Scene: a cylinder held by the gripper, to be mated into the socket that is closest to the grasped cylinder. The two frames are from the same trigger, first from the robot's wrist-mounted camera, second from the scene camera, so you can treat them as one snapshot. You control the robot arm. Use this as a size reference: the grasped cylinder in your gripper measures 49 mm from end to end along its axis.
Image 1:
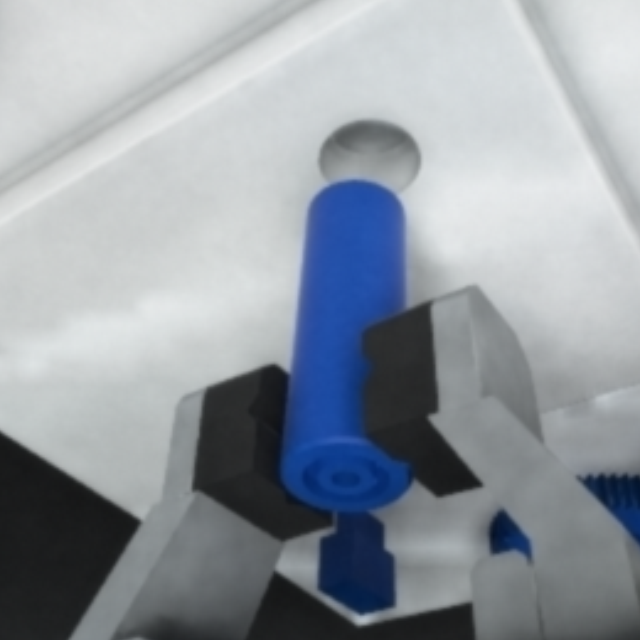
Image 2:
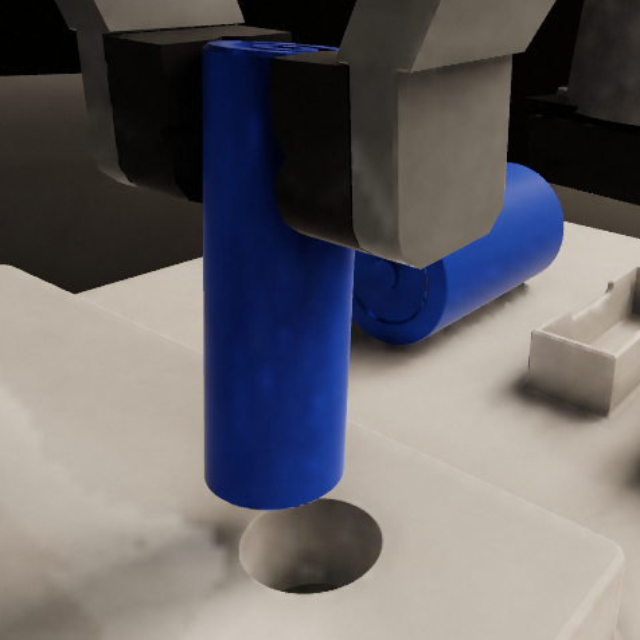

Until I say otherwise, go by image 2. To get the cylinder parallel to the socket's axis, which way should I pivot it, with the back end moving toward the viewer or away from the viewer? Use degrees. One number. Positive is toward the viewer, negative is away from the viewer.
1

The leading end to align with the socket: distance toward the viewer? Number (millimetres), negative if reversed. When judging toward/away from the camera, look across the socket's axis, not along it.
1.2

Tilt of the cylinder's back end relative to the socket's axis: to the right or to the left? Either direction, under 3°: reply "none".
none

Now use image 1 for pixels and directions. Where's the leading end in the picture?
(356, 218)

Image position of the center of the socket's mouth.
(369, 163)

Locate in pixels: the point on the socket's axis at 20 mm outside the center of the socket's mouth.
(369, 245)

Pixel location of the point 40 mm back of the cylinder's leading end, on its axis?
(348, 417)

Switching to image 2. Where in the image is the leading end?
(275, 471)

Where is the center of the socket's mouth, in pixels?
(312, 541)

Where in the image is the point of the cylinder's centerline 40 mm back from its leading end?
(282, 136)

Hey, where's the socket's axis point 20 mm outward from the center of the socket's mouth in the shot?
(313, 393)

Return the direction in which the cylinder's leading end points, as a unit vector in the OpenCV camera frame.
[-0.08, 0.96, 0.26]

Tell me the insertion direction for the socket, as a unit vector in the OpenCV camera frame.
[-0.06, 0.96, 0.28]

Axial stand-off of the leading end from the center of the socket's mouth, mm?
9.3 mm

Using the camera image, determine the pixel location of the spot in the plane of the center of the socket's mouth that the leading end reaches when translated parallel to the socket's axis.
(275, 537)

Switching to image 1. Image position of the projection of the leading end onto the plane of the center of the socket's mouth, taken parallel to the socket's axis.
(356, 181)

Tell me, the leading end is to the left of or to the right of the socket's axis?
Left

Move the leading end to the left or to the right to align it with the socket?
Right
